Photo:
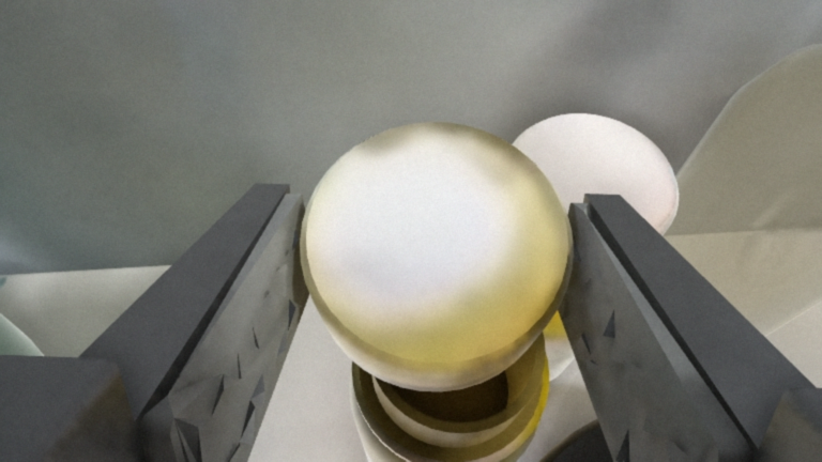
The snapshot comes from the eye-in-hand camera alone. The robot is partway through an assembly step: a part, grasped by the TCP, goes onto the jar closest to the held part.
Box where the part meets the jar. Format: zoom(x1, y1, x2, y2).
zoom(180, 52, 590, 462)
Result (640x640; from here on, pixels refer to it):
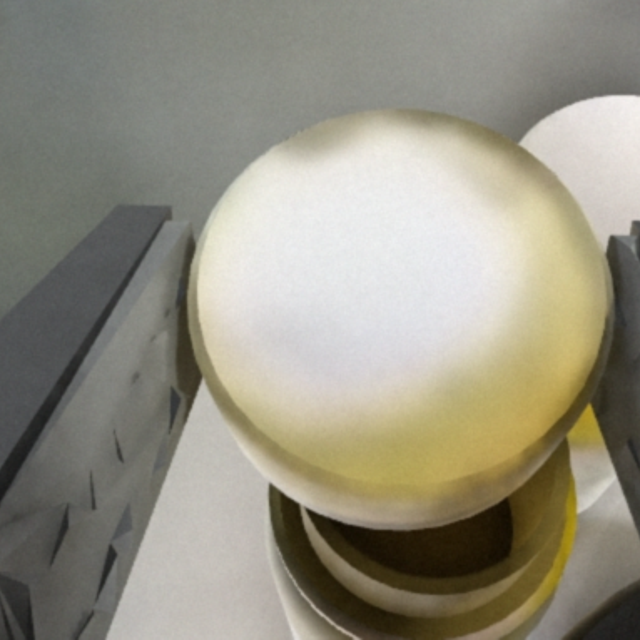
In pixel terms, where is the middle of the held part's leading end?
(394, 344)
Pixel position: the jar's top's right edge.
(572, 476)
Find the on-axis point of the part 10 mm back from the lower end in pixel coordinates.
(398, 301)
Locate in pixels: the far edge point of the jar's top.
(450, 329)
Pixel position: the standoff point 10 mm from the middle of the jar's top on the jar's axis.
(442, 408)
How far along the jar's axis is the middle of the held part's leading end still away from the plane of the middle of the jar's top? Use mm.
10.5 mm
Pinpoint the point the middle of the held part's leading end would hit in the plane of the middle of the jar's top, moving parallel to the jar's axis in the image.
(389, 393)
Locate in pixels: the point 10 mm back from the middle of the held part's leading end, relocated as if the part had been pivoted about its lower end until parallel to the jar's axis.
(400, 284)
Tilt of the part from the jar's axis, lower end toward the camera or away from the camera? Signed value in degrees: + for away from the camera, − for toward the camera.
8
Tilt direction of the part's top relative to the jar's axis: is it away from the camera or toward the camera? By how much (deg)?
Toward, 8°
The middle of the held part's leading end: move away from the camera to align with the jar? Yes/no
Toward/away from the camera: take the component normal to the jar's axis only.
No
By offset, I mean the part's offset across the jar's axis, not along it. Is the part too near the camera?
No
